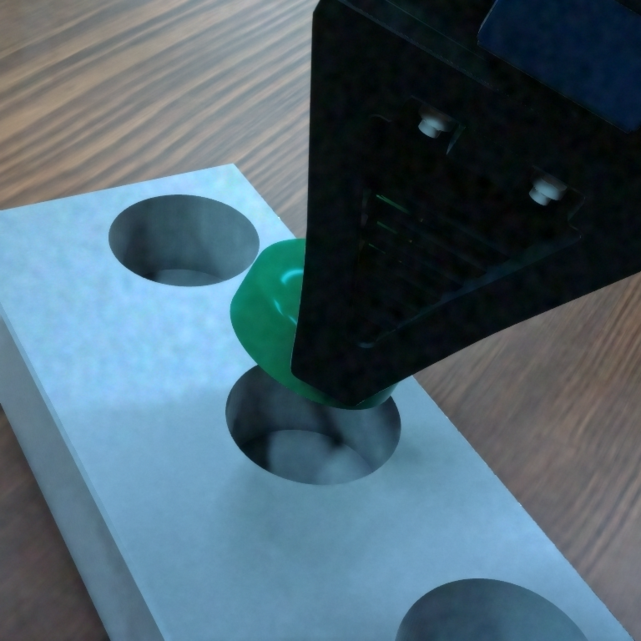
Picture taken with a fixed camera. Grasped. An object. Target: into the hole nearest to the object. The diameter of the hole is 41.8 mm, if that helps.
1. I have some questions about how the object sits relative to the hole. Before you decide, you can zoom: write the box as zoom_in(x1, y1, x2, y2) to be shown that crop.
zoom_in(70, 170, 470, 570)
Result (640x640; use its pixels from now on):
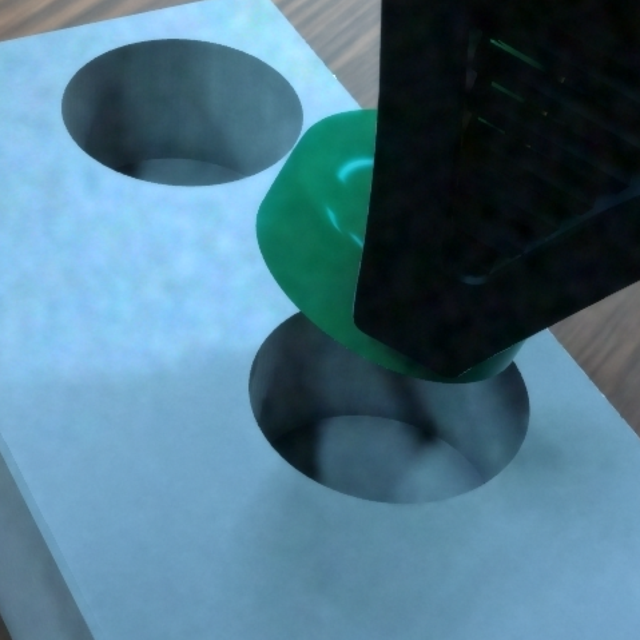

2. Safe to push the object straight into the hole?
No. Swing the object's upper end 19° left and 8° toward the camera, pivoting on its leading end. Shift the object 3 mm right. Then guide it straight in.
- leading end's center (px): (390, 276)
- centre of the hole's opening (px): (390, 392)
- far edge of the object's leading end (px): (398, 197)
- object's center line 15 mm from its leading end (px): (440, 196)
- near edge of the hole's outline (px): (371, 501)
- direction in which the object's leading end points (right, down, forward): [-0.46, 0.72, 0.52]
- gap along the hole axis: 23 mm
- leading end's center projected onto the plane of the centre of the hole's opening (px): (370, 389)
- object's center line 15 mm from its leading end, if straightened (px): (404, 194)
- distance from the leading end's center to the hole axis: 3 mm
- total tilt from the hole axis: 21°
